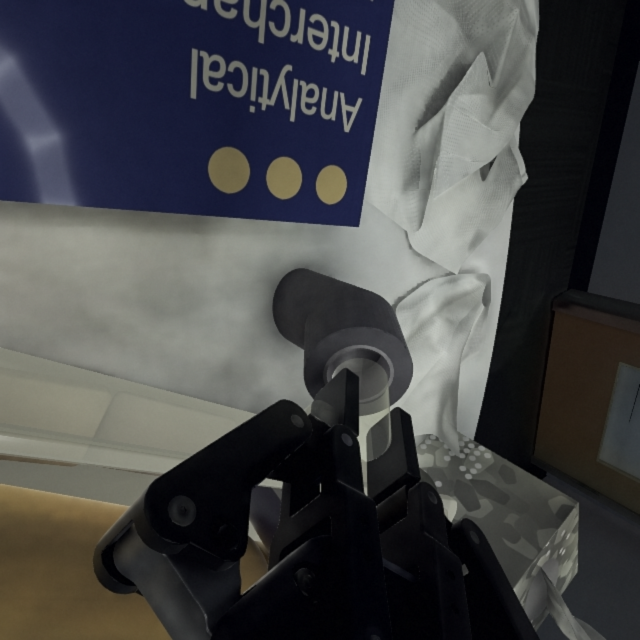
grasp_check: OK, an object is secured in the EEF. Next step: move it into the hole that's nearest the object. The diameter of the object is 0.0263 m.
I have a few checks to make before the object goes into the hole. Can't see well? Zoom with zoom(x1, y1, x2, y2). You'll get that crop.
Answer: zoom(280, 340, 430, 490)
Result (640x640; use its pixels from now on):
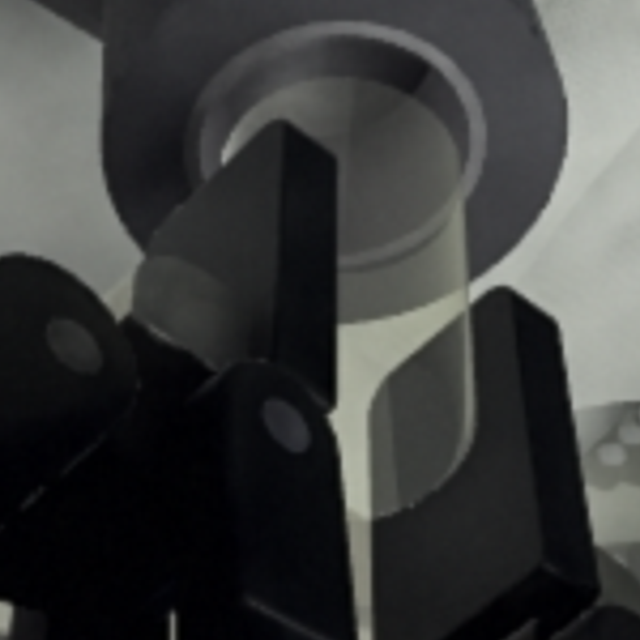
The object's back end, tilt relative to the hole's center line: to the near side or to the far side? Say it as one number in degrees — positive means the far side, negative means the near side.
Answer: -2
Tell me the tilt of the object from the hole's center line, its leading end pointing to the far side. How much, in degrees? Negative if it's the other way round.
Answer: 2
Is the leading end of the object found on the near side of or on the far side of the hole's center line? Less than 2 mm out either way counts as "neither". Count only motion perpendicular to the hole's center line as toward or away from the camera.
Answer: neither
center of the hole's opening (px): (334, 149)
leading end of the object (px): (340, 178)
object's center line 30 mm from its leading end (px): (338, 365)
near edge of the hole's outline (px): (316, 36)
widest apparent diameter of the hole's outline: 271 px
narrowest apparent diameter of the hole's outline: 219 px
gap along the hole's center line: 4.8 mm
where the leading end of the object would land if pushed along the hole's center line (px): (336, 152)
